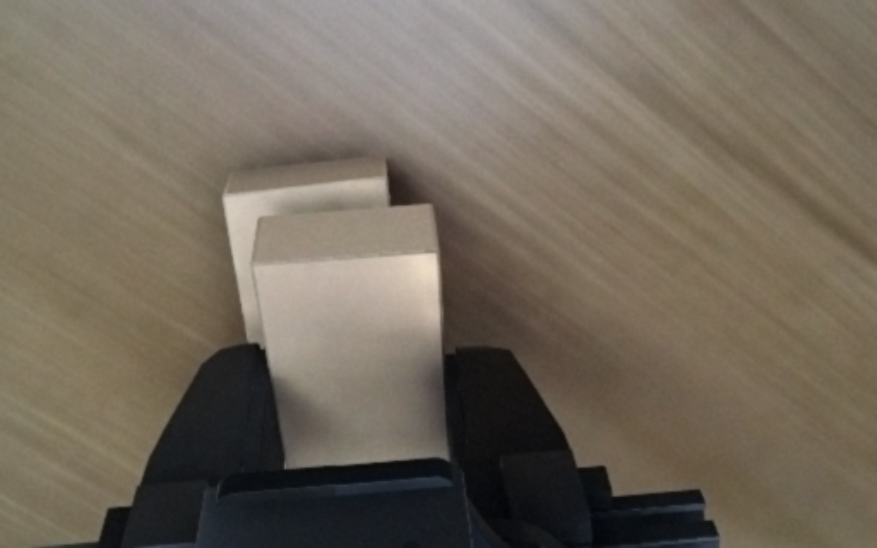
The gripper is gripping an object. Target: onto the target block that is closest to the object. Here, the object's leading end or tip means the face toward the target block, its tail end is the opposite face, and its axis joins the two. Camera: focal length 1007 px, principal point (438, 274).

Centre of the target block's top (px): (326, 335)
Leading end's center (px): (361, 350)
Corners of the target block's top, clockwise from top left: (219, 193), (389, 175), (419, 460), (270, 477)
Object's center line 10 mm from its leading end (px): (361, 384)
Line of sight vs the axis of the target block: 26 degrees
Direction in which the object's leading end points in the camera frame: [-0.07, -0.55, 0.83]
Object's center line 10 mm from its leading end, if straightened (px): (361, 376)
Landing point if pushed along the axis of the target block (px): (360, 334)

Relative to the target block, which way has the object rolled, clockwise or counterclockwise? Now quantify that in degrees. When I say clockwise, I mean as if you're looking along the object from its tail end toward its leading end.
Clockwise, 1 degree

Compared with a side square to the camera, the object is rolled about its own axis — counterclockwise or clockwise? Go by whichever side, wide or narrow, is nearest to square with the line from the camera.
Counterclockwise

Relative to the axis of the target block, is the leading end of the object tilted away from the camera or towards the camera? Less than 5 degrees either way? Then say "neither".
Towards

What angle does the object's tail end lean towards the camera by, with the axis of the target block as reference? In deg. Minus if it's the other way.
-10
